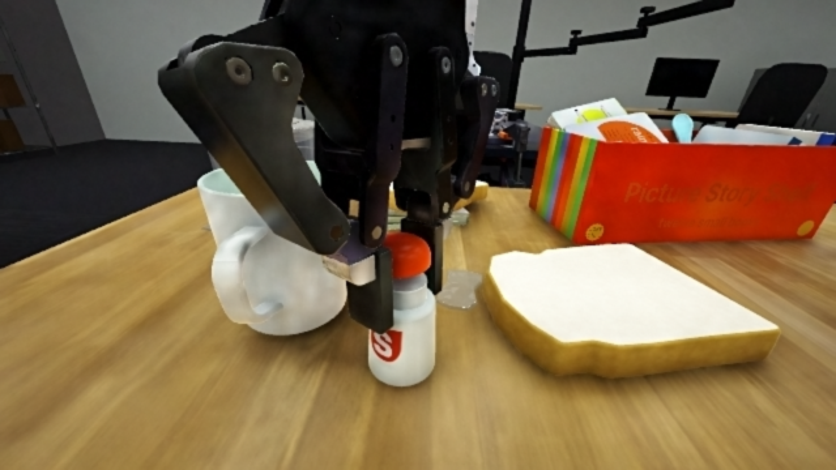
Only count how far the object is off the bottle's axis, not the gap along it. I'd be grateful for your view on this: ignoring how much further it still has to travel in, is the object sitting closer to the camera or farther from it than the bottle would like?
farther

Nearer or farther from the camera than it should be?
farther

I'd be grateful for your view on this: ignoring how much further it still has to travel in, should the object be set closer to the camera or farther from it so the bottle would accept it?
closer

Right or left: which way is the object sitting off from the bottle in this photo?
left

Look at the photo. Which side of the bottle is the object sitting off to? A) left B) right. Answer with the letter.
A

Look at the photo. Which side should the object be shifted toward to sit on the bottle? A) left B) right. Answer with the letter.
B

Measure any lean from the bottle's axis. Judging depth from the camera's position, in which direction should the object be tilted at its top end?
Toward the camera's position

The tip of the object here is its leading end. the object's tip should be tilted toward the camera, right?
no

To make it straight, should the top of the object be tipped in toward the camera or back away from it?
It should be tipped 3 degrees in toward the camera.
